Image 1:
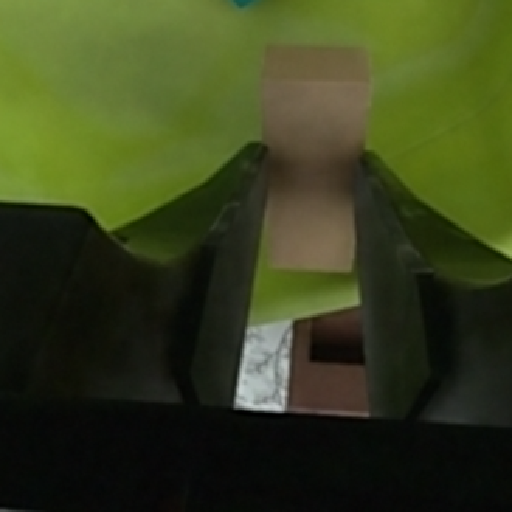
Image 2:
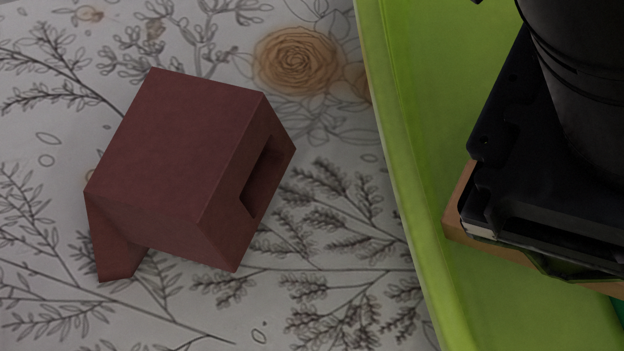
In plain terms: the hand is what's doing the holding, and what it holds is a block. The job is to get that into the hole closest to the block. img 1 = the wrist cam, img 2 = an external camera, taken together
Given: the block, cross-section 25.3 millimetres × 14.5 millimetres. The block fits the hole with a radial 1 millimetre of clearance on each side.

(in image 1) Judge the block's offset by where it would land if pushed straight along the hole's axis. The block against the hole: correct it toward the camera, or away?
toward the camera
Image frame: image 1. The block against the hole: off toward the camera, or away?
away
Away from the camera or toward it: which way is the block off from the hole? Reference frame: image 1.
away
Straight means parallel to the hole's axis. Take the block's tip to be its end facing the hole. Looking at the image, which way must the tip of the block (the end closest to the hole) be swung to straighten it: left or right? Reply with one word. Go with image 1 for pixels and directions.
right
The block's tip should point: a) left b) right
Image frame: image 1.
b
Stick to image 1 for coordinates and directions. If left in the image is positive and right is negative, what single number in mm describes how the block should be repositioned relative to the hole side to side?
-11.3 mm
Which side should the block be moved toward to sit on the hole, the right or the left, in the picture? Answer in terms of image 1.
right
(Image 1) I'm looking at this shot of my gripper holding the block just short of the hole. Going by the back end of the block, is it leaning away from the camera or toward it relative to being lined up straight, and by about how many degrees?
Away from the camera, 7°
